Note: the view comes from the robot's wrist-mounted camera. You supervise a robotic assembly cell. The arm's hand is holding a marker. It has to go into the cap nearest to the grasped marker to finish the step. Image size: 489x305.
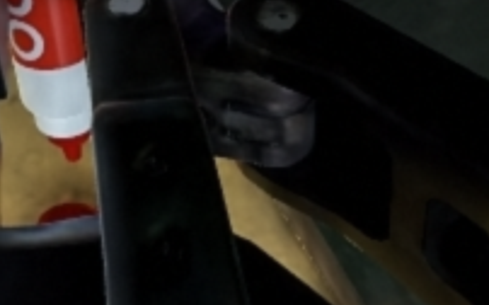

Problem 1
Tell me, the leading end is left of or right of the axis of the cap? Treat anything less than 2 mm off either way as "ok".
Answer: ok

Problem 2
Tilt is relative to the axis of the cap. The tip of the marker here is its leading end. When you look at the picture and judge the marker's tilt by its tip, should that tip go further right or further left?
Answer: The tip should go further left.

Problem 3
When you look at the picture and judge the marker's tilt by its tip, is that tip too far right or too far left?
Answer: The tip is too far right.

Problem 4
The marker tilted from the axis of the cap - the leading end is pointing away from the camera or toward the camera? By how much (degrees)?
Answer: 1° away
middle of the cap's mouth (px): (73, 230)
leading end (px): (73, 156)
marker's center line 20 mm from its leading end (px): (59, 74)
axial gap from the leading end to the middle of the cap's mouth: 19 mm

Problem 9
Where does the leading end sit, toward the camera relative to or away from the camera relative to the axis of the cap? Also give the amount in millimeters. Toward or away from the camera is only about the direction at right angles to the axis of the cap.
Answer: 0 mm
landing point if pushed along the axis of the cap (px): (74, 230)
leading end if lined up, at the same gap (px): (72, 156)
